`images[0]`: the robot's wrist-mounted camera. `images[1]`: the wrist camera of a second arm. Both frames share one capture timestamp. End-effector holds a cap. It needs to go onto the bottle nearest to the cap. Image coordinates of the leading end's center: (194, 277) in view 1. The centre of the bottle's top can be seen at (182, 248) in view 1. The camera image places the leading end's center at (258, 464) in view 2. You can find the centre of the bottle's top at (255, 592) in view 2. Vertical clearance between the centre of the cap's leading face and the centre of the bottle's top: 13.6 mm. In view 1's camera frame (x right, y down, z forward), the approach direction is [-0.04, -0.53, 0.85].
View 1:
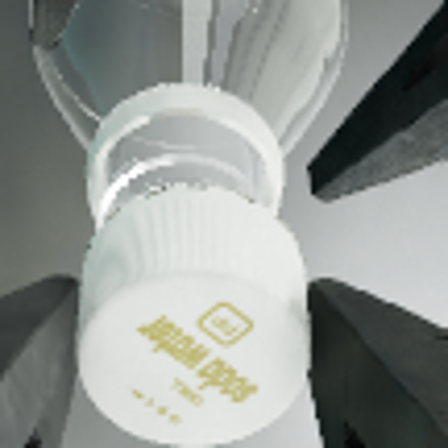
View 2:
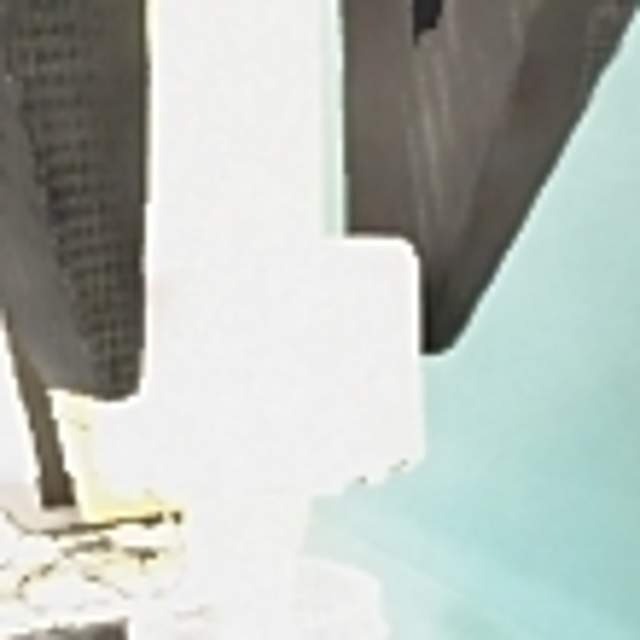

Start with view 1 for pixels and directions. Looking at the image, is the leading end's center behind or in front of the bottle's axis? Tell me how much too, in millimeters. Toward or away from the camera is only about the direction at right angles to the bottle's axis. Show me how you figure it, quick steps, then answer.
View 1: leading end at (194, 277), bottle at (182, 248)
View 2: leading end at (258, 464), bottle at (255, 592)
Let g be the gap along the axis, d the offset away from view 1's camera, and s the offset to the right in view 1
s ≈ 1.7 mm
In view 1 it looks 3.9 mm out along the axis: 0.55 g + 0.83 d - 0.01 s = 3.9
In view 2 it looks 11.7 mm out along the axis: 0.96 g + 0.25 d - 0.15 s = 11.7
Solving: g = 13.6 mm, d = -4.3 mm
=> In front, 4.3 mm

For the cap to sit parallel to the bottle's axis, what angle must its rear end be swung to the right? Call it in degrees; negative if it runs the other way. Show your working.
Leading end at (194, 277)
10 mm back along its center line: (193, 323)
If it were straight, that would be at (193, 321)
The difference has a component of 0.7 px to the right
At about 7.68 px/mm, that's 0.7 / 7.68 = 0.1 mm
Its rear end leans asin(0.1 / 10) = 1° that way, so its leading end points to the left
=> -1

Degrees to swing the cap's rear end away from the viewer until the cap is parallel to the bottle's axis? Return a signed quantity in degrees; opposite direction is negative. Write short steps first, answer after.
Leading end at (194, 277)
10 mm back along its center line: (193, 323)
If it were straight, that would be at (193, 321)
The difference has a component of 1.5 px away from the viewer
At about 6.16 px/mm, that's 1.5 / 6.16 = 0.2 mm
Its rear end leans asin(0.2 / 10) = 1° that way, so its leading end points toward the viewer
=> -1

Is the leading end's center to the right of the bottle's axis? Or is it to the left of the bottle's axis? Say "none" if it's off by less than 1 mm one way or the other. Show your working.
Leading end at (194, 277), bottle at (182, 248)
Gap along the axis ≈ 13.6 mm
Pushed straight on, it lands at (194, 224)
Its miss has a component of 11.4 px to the right
Scale that way ≈ 6.81 px/mm
Offset = 11.4 / 6.81 = 1.7 mm
=> Right
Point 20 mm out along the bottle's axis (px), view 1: (180, 330)
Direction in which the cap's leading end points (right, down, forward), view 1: [-0.05, -0.55, 0.83]
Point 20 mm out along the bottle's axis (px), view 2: (246, 387)
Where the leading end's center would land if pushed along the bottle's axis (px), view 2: (264, 605)

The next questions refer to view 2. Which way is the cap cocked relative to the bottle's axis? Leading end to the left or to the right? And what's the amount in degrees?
Right, 1°
